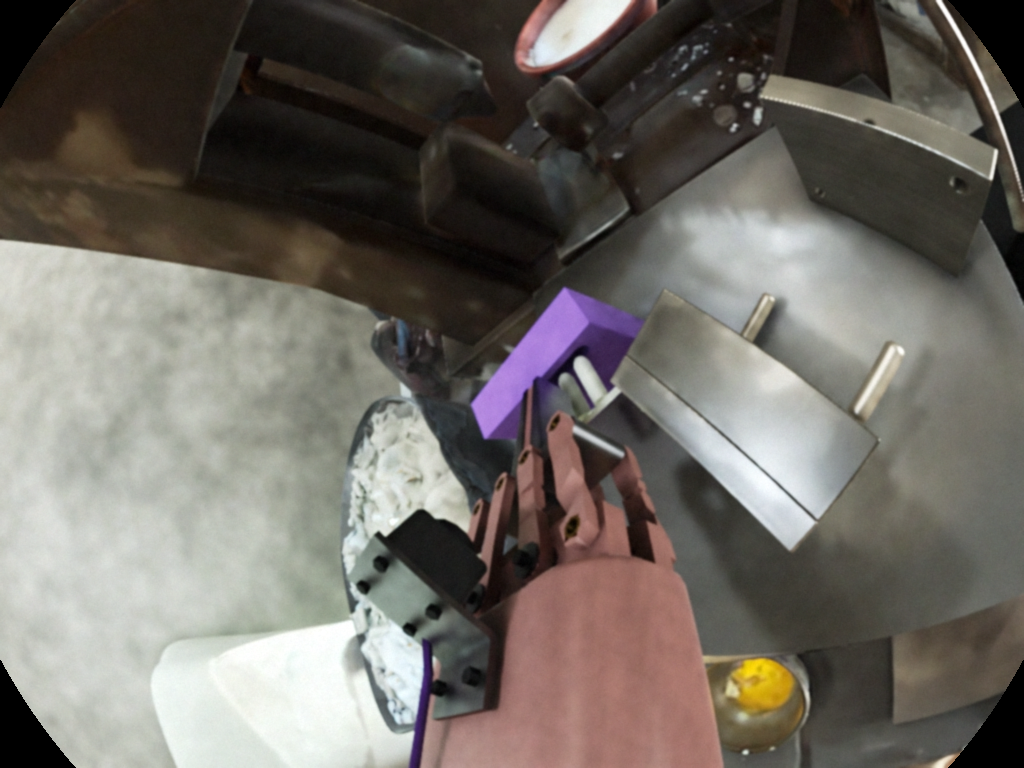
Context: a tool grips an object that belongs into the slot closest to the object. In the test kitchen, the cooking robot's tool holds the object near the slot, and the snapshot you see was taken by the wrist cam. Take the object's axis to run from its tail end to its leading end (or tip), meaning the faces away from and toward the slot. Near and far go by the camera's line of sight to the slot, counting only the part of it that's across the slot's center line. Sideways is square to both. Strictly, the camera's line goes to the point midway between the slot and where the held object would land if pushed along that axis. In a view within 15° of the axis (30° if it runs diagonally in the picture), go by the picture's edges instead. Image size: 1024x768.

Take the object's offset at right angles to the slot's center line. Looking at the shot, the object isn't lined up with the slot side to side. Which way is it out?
Left
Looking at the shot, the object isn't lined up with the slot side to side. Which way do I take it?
Right
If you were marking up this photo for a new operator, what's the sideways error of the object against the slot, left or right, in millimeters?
Left, 3 mm
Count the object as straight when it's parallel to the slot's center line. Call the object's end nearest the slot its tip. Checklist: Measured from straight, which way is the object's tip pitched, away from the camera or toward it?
The tip is pitched 4.4° away from the camera.
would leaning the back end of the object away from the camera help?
yes
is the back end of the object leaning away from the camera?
no
